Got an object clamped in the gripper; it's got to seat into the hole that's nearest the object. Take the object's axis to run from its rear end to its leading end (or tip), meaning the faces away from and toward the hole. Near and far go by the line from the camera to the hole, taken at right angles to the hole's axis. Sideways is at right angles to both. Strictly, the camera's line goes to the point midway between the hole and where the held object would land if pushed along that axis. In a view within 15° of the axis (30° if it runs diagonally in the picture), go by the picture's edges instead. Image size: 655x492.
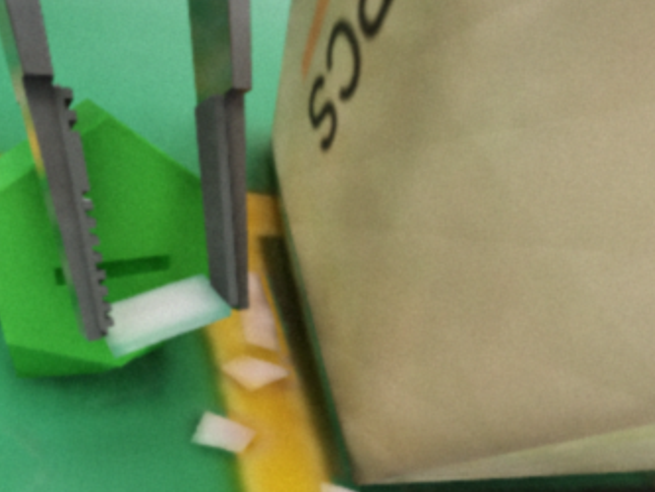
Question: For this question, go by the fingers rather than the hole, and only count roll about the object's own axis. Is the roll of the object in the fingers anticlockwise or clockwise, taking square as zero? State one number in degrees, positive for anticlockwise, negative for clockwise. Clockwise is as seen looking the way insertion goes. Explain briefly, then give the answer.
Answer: Across its leading end, its midline runs from (91, 312) to (202, 276)
Square in the fingers, that would run from (90, 304) to (202, 284)
So it's rolled about 9° anticlockwise
Answer: 9

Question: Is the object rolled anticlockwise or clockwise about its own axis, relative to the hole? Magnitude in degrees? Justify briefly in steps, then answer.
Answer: Across its leading end, its midline runs from (91, 312) to (202, 276)
Matched to the hole, that would run from (90, 303) to (202, 284)
So it's rolled about 9° anticlockwise
Answer: 9° anticlockwise

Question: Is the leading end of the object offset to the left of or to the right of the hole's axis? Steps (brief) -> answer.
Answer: Leading end at (150, 293), hole at (116, 269)
Gap along the axis ≈ 21.9 mm
Pushed straight in, it lands at (126, 262)
Its miss has a component of 12.0 px to the right
Scale that way ≈ 2.85 px/mm
Offset = 12.0 / 2.85 = 4.2 mm
Answer: Right

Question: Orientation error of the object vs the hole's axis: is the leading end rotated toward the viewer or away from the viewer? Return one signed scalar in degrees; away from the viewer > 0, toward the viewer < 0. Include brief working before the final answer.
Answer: If it were straight, the object would be seen about 37° from end-on
It's seen about 39° from end-on
Its rear end leans 39 - 37 = 2° away from the viewer, so its leading end points toward the viewer
Answer: -2
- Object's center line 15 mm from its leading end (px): (169, 320)
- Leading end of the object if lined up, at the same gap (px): (138, 301)
